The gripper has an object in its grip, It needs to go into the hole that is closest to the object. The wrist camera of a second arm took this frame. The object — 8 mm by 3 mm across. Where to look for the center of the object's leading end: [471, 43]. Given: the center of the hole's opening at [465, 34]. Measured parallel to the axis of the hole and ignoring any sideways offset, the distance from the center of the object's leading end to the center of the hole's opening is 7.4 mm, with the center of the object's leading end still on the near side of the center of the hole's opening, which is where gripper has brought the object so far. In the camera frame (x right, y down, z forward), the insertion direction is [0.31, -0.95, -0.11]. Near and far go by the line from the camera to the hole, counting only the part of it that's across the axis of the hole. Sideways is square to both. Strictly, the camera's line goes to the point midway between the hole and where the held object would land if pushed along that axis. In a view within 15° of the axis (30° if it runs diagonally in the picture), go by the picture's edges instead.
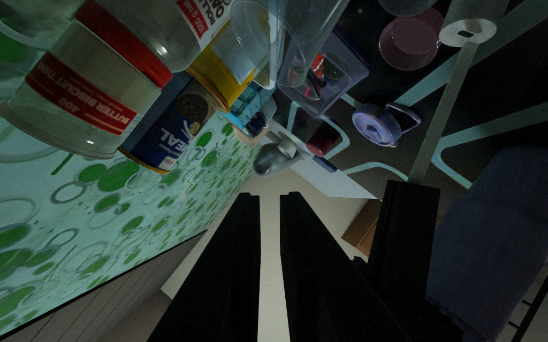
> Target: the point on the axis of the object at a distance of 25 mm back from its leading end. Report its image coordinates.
[456, 78]

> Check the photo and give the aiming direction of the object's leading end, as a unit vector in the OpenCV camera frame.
[0.39, -0.92, 0.02]

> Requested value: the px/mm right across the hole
1.9

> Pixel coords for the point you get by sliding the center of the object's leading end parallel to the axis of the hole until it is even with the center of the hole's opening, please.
[475, 32]

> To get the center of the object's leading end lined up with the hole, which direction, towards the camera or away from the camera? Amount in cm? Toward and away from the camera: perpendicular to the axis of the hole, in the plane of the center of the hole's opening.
Away, 0.12 cm

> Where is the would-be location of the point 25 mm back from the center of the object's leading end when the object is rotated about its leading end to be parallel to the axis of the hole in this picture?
[455, 81]

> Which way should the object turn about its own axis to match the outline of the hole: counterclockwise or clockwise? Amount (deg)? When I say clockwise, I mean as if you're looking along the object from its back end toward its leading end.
Unclear from this view: probably between 33° clockwise and 4° clockwise. A closer look or another angle would help.

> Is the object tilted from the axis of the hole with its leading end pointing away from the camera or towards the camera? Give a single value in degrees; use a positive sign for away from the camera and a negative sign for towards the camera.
+9

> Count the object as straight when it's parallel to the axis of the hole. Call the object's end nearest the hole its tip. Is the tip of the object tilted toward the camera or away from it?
away

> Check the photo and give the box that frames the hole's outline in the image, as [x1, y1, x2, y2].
[457, 30, 473, 37]

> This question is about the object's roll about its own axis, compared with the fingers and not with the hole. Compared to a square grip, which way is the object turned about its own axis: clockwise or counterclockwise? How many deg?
Can't tell exactly from this view: somewhere between 12° clockwise and 17° counterclockwise. I'd look again from closer, or from another side.

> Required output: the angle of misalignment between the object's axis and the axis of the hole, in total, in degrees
9°
